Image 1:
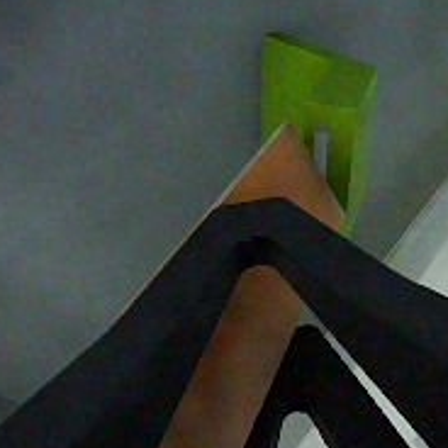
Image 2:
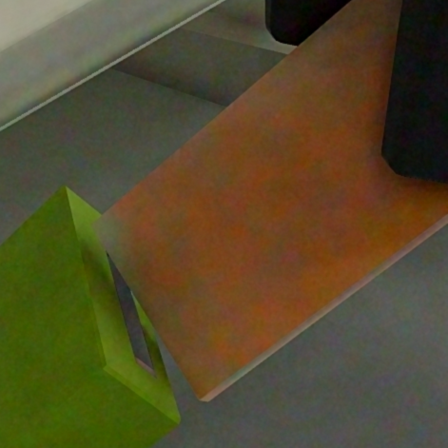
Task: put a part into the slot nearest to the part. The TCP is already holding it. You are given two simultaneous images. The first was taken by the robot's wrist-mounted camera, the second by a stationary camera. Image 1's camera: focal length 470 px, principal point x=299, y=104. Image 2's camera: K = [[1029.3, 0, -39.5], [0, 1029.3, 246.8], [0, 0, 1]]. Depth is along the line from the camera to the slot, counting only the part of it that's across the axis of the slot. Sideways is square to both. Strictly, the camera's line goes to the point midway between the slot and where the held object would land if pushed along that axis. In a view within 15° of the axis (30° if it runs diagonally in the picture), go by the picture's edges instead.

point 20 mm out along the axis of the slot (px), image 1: x=296, y=225
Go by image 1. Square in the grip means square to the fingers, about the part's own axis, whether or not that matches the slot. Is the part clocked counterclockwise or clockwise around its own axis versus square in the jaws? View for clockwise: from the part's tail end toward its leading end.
counterclockwise
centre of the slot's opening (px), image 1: x=318, y=181
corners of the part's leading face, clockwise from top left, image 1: x=281, y=124, x=290, y=120, x=346, y=214, x=337, y=216
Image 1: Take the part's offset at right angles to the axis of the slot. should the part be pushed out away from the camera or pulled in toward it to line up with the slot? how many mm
pushed out away from the camera, 4.5 mm
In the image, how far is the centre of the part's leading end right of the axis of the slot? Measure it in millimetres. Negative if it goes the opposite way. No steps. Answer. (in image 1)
-2.5
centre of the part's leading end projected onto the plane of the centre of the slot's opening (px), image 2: x=134, y=319
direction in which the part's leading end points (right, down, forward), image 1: [0.34, -0.39, 0.85]
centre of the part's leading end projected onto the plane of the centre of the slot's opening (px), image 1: x=316, y=166
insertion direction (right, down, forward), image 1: [0.31, -0.41, 0.86]
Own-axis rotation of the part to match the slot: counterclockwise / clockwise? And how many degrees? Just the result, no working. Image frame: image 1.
clockwise, 34°
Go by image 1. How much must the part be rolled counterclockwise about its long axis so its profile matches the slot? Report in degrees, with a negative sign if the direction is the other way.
-34
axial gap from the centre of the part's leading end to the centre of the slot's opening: 2.1 mm
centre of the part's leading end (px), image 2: x=145, y=310
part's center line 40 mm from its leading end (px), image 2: x=373, y=127
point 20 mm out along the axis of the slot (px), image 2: x=226, y=208
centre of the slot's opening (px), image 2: x=125, y=296
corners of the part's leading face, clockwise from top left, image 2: x=88, y=226, x=97, y=230, x=208, y=402, x=199, y=400
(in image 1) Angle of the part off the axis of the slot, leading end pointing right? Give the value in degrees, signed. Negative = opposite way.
2
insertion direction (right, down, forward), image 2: [-0.66, 0.65, 0.38]
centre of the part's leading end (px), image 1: x=314, y=169
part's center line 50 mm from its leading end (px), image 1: x=231, y=304
